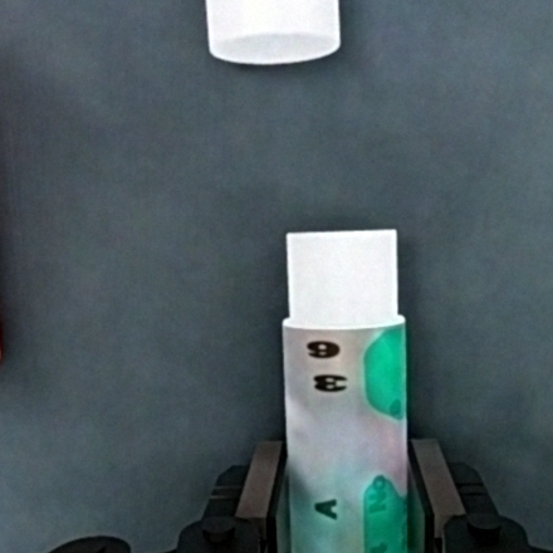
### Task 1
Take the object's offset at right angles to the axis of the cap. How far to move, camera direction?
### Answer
2.3 mm away from the camera.
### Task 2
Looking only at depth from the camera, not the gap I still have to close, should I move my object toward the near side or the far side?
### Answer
Toward the far side.
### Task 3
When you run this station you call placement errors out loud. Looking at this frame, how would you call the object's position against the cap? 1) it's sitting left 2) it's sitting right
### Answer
2
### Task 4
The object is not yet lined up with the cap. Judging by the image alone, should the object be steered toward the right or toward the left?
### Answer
Toward the left
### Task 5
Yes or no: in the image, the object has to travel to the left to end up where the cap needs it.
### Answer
Yes
